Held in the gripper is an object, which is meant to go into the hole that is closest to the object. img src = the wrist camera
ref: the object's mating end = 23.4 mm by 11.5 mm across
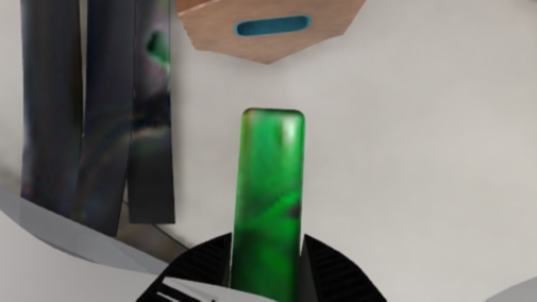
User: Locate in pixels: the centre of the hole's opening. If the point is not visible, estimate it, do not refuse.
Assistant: (272, 26)
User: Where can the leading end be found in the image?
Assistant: (274, 110)
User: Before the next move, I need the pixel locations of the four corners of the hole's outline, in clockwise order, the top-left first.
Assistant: (236, 22), (310, 14), (305, 29), (238, 36)
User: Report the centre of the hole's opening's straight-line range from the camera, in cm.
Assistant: 14.6 cm
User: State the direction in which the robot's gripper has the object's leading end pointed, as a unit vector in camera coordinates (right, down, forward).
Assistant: [0.07, -0.99, 0.14]
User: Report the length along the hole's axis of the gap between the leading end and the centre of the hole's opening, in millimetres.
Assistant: 30.7
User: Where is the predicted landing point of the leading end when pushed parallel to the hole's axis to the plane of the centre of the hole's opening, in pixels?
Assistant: (264, 27)
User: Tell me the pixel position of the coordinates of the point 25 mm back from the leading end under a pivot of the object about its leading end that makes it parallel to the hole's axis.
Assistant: (282, 178)
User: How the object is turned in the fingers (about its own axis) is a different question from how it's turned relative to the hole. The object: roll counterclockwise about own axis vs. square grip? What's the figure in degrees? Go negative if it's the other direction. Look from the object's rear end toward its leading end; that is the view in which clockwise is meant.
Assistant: 7
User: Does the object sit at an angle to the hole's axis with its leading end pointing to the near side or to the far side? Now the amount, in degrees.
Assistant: 6° to the far side
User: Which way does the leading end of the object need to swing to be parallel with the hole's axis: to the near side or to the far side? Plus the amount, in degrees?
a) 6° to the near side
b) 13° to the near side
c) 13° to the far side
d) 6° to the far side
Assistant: a
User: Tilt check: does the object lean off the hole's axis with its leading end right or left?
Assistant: right
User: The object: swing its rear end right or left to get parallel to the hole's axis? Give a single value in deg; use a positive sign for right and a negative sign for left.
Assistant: 11
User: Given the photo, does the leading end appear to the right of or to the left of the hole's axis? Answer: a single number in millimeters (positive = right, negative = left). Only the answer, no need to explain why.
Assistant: -3.1
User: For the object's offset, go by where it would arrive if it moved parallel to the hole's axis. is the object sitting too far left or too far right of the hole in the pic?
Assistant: too far left
